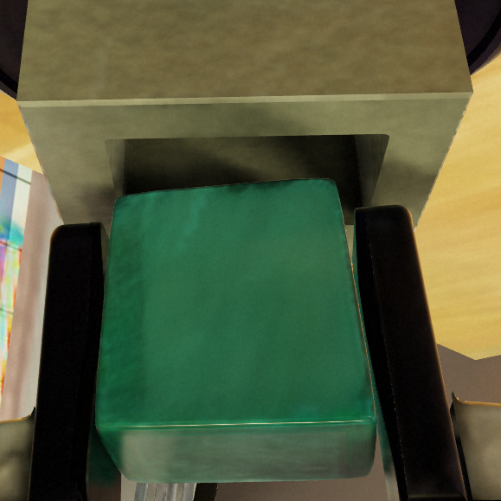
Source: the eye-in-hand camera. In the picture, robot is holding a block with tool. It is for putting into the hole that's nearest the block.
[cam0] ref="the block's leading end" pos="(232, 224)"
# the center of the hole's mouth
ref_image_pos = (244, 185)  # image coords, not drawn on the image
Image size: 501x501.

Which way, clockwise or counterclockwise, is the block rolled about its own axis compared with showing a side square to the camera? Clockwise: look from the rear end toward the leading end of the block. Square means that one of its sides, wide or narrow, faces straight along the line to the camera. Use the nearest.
counterclockwise

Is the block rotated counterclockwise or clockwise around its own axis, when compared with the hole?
counterclockwise

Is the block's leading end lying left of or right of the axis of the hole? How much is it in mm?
left, 2 mm

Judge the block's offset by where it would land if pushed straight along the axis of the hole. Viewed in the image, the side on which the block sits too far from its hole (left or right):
Left

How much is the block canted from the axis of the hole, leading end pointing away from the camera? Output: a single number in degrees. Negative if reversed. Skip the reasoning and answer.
6.5

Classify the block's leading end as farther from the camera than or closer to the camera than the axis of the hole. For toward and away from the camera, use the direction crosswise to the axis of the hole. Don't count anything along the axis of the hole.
farther

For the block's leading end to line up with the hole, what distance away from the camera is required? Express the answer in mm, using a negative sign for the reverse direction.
-5

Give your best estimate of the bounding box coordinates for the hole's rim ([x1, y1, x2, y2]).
[102, 133, 392, 228]

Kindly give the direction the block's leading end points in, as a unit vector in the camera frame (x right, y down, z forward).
[0.02, -0.76, 0.65]

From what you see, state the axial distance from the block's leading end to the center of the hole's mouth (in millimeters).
4 mm

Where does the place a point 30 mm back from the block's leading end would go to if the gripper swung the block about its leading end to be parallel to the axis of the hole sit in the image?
(239, 435)

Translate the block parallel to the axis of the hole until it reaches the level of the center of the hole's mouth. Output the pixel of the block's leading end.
(231, 200)

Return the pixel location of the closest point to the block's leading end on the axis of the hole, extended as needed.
(245, 210)
